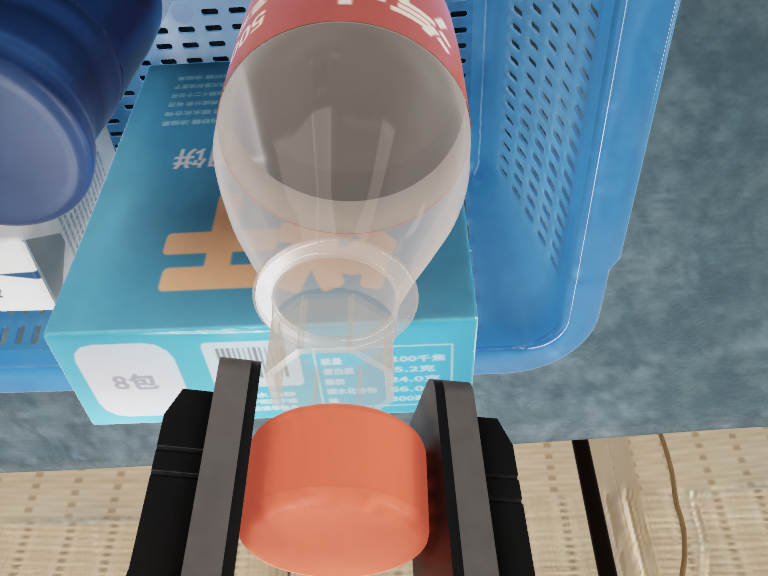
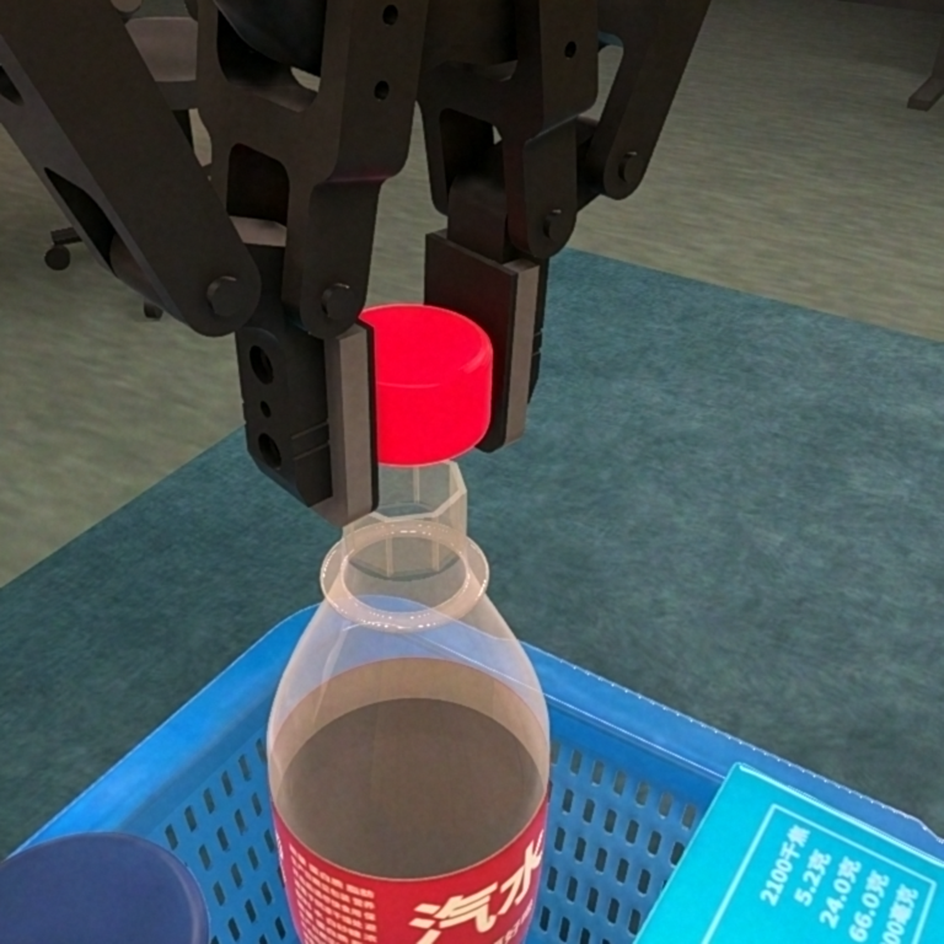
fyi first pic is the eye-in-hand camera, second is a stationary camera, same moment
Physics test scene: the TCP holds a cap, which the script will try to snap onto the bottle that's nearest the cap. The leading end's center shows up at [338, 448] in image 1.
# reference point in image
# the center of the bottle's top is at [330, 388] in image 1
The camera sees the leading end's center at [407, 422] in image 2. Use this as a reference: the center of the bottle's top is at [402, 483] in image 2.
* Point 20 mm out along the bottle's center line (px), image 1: [324, 489]
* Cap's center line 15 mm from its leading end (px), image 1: [334, 533]
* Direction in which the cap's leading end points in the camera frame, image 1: [0.00, -0.73, 0.68]
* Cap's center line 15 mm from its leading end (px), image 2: [406, 349]
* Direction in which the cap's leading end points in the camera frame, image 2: [-0.02, 0.81, 0.59]
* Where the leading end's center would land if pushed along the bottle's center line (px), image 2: [408, 478]
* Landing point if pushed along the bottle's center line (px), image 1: [340, 388]
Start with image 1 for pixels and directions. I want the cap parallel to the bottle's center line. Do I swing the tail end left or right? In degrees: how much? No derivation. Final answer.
0°
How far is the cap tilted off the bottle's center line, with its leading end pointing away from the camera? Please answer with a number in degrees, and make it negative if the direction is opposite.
-1
